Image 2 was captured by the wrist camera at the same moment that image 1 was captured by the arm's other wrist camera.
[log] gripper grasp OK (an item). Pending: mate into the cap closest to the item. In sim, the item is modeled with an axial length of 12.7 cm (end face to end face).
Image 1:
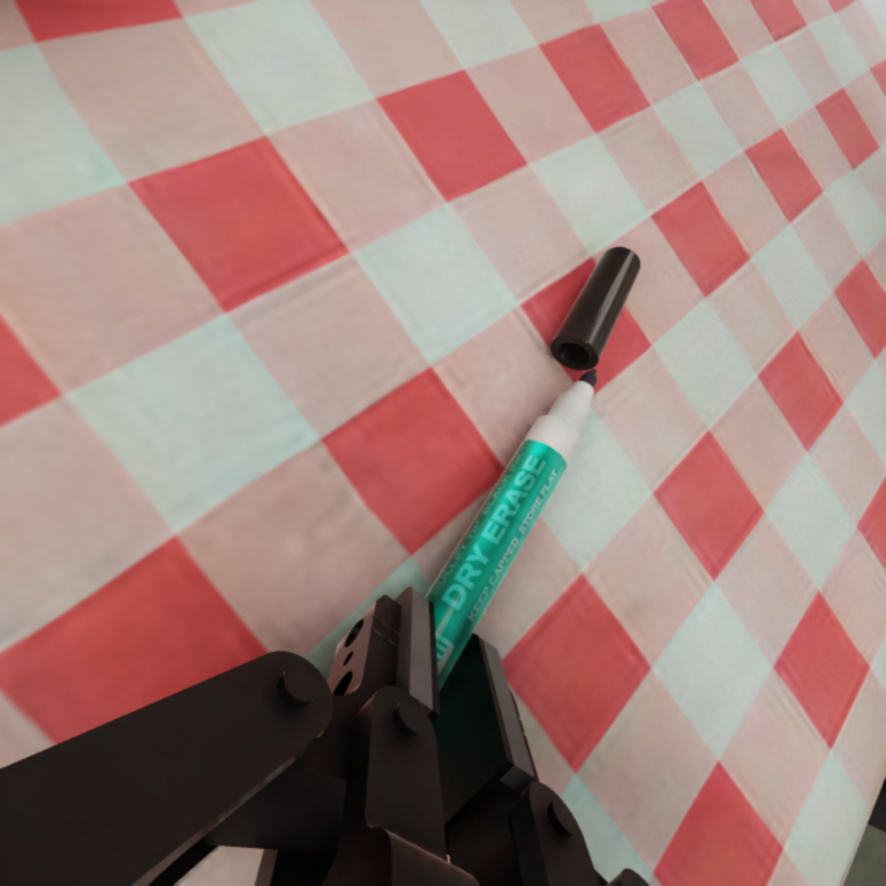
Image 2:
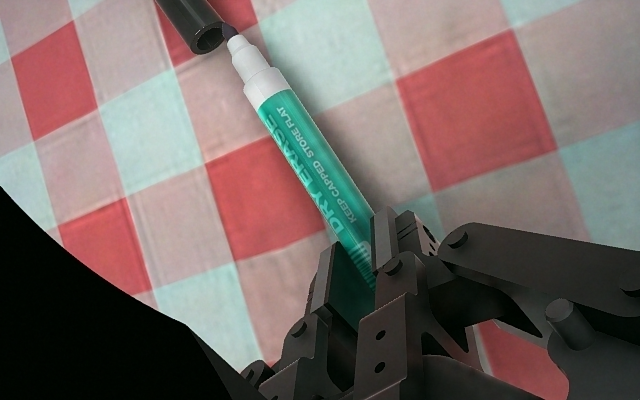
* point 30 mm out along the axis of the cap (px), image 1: (535, 428)
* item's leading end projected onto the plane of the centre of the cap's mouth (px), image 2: (222, 21)

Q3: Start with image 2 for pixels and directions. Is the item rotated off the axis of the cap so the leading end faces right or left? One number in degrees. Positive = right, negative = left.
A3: 4

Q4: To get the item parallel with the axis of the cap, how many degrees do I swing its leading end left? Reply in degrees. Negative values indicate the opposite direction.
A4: 4
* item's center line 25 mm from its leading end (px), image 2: (259, 77)
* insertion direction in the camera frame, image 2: [-0.59, -0.78, 0.20]
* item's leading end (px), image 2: (223, 23)
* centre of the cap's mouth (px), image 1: (573, 354)
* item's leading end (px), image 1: (594, 369)
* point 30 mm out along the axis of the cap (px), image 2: (256, 99)
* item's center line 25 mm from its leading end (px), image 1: (560, 427)
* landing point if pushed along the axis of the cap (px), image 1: (595, 367)
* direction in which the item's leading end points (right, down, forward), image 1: [0.54, -0.76, 0.35]
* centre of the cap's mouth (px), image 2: (209, 39)

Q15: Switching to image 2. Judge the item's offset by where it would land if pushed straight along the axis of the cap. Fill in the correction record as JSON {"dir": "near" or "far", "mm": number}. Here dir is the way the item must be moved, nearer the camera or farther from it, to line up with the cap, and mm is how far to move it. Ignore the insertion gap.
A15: {"dir": "far", "mm": 4.0}

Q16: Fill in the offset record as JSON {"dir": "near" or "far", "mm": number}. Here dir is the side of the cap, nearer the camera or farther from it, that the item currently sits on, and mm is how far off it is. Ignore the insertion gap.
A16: {"dir": "near", "mm": 4.0}

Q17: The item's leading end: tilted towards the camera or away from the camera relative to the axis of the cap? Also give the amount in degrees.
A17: 1° towards
